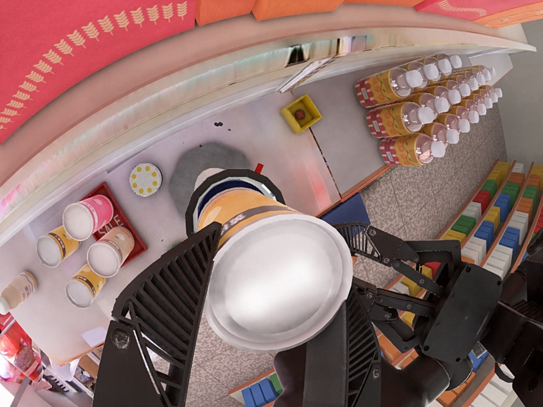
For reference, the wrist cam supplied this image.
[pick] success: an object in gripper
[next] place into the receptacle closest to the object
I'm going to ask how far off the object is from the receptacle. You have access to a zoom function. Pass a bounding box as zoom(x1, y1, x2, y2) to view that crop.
zoom(140, 90, 330, 280)
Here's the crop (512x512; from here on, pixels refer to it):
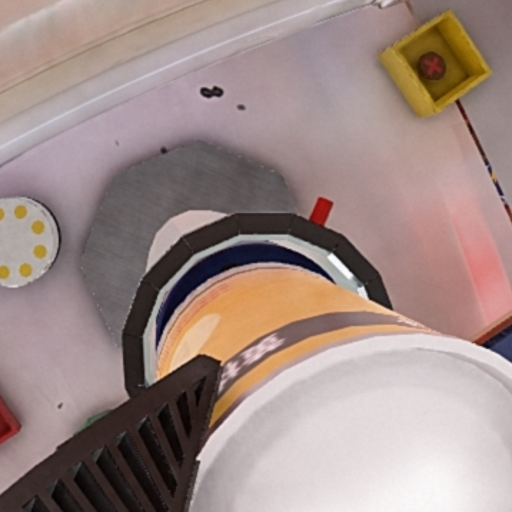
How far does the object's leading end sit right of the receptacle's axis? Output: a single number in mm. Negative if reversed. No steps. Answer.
-0.2
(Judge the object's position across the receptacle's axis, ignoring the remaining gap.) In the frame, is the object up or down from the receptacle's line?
It's down from the line in the frame.
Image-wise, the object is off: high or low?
Low
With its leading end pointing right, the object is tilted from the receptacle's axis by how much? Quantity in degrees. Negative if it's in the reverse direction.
-1
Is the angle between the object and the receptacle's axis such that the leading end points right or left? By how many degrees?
1° left
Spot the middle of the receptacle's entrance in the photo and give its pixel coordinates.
(265, 355)
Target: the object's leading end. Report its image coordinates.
(267, 375)
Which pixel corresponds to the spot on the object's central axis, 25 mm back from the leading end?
(287, 403)
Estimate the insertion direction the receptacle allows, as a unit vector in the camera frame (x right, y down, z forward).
[-0.30, -0.16, 0.94]
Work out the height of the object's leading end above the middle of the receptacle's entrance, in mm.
3.5
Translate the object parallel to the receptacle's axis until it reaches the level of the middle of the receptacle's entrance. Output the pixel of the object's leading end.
(265, 372)
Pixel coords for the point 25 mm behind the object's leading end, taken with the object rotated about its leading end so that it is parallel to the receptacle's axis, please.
(285, 403)
